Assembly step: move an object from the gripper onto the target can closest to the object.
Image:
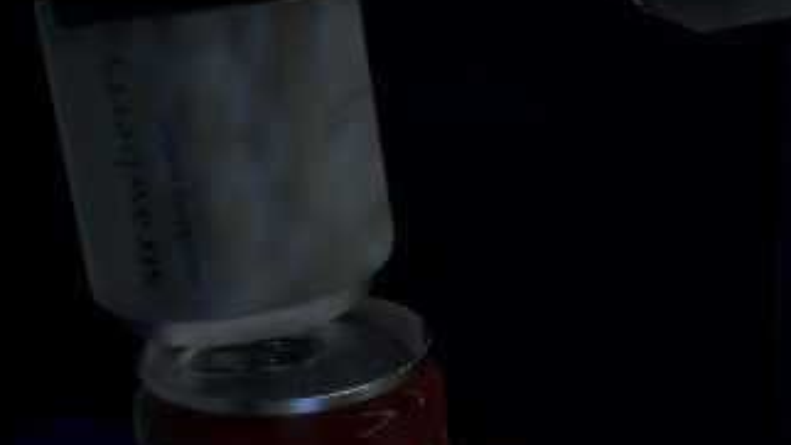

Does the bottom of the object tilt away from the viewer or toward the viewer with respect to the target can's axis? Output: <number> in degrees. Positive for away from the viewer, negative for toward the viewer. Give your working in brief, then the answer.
Bottom at (251, 303)
50 mm back along its center line: (206, 46)
If it were straight, that would be at (229, 47)
The difference has a component of 2.9 px away from the viewer
At about 1.32 px/mm, that's 2.9 / 1.32 = 2.2 mm
Its upper end leans asin(2.2 / 50) = 3° that way, so its bottom points toward the viewer
Answer: -3
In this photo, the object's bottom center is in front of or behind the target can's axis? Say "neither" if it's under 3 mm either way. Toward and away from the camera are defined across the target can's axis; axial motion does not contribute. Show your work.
Bottom at (251, 303), target can at (286, 342)
Gap along the axis ≈ 2.5 mm
Pushed straight on, it lands at (252, 315)
Its miss has a component of 29.5 px away from the viewer
Scale that way ≈ 1.97 px/mm
Offset = 29.5 / 1.97 = 15.0 mm
Answer: behind
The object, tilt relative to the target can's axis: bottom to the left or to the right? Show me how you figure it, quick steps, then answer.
Bottom at (251, 303)
50 mm back along its center line: (206, 46)
If it were straight, that would be at (229, 47)
The difference has a component of 22.4 px to the left
At about 5.56 px/mm, that's 22.4 / 5.56 = 4.0 mm
Its upper end leans asin(4.0 / 50) = 5° that way, so its bottom points to the right
Answer: right
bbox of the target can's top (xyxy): [140, 290, 432, 401]
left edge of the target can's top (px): (137, 355)
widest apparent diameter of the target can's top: 293 px
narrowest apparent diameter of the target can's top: 109 px
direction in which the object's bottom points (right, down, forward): [0.12, 0.94, 0.31]
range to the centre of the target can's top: 38.3 cm
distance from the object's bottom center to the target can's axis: 16.1 mm
